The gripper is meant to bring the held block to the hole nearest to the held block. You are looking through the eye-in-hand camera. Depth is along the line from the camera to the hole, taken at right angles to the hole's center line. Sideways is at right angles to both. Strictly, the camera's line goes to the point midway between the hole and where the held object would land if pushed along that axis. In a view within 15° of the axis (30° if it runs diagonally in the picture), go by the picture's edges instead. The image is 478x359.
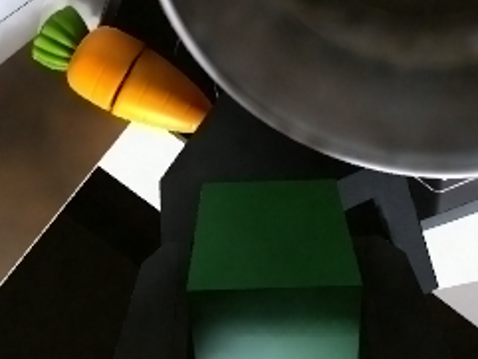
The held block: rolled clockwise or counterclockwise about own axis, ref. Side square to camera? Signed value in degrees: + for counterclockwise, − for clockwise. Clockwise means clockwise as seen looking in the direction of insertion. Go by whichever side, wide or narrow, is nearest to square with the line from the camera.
-1
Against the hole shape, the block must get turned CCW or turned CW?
CCW
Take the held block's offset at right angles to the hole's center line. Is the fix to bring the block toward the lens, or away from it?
Away from the lens, 31 mm.
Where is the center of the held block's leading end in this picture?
(270, 218)
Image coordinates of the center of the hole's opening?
(335, 254)
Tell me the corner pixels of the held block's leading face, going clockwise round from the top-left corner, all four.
(202, 183), (335, 178), (333, 251), (209, 255)
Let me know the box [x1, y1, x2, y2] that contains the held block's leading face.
[202, 178, 335, 255]
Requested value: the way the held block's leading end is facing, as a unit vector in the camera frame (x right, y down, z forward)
[0.00, -0.39, 0.92]
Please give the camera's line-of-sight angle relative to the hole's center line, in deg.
47 degrees
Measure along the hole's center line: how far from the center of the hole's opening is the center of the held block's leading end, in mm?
7 mm
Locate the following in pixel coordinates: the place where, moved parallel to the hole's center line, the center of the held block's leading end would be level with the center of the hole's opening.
(264, 202)
